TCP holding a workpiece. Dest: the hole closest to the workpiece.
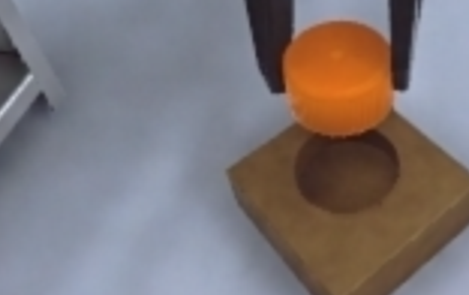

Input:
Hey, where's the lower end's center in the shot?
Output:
[341, 94]
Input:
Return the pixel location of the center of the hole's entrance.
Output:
[346, 165]
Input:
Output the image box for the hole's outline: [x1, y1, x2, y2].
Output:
[293, 124, 399, 213]
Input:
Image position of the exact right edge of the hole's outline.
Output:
[398, 158]
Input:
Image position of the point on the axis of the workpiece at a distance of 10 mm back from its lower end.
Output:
[337, 58]
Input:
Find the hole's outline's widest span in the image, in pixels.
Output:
106
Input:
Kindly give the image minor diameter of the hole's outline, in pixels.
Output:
89
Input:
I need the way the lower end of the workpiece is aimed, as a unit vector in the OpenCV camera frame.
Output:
[0.10, 0.74, 0.66]
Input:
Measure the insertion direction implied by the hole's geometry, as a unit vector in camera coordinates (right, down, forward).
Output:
[0.12, 0.73, 0.67]
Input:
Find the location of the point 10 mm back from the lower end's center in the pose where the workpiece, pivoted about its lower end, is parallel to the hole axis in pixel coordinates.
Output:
[336, 58]
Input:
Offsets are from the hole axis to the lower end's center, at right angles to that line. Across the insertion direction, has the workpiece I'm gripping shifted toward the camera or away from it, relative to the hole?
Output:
It has shifted away from the camera.
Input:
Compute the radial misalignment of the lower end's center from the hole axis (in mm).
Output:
2
